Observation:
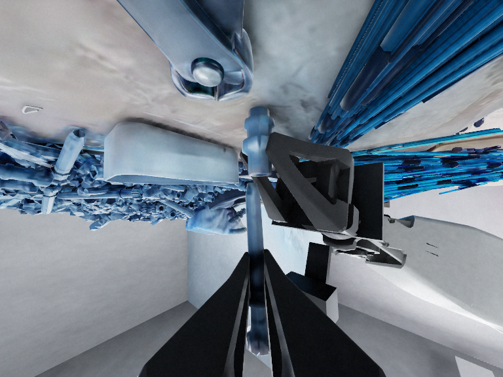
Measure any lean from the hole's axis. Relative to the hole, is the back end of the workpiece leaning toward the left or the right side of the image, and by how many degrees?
Toward the right side, 2 degrees

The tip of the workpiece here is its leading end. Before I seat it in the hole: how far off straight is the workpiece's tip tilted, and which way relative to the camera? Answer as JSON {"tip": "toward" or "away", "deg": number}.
{"tip": "away", "deg": 6}

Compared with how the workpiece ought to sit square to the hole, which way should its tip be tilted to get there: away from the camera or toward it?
Toward it

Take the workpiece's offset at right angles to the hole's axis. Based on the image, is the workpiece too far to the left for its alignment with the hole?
Yes

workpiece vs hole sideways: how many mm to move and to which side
6 mm, right

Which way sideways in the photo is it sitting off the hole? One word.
left
